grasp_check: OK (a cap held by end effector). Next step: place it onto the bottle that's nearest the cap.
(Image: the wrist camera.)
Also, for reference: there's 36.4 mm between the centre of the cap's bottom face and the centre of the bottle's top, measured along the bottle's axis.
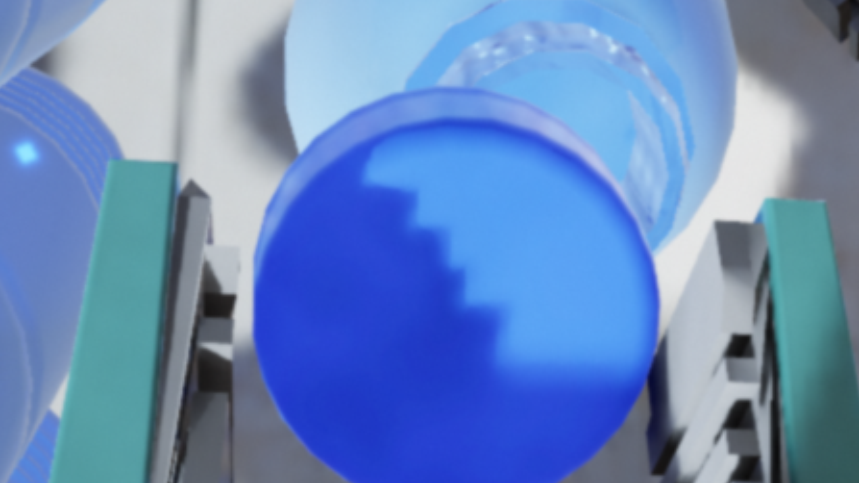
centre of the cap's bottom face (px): [450, 277]
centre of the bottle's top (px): [559, 176]
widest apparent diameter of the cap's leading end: 386 px
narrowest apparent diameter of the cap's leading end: 371 px
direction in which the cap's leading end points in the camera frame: [-0.15, -0.24, 0.96]
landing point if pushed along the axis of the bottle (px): [435, 179]

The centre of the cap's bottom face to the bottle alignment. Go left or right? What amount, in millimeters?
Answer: right, 11.8 mm

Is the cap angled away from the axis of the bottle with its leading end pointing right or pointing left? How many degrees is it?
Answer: left, 1°
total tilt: 1°
